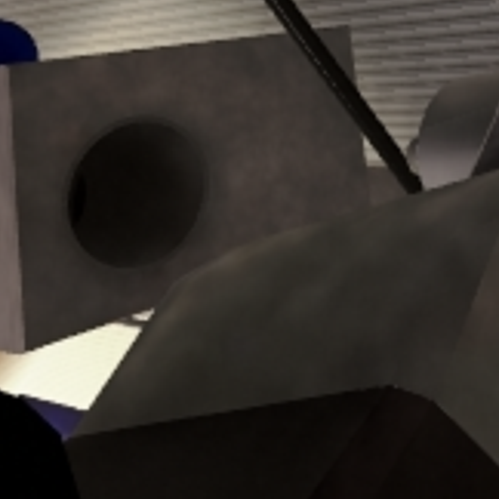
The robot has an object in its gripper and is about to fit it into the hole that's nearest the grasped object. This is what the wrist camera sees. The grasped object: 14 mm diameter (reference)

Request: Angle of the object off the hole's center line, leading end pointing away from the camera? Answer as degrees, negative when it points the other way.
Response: 3

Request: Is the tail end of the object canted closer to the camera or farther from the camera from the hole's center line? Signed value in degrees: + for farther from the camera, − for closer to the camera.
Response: -3

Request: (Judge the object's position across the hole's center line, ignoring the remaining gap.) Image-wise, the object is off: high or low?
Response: High

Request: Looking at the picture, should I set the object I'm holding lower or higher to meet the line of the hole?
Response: lower
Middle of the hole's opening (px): [139, 193]
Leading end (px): [413, 156]
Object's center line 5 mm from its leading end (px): [450, 152]
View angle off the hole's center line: 27°
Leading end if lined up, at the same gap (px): [420, 174]
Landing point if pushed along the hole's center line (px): [134, 179]
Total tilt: 3°
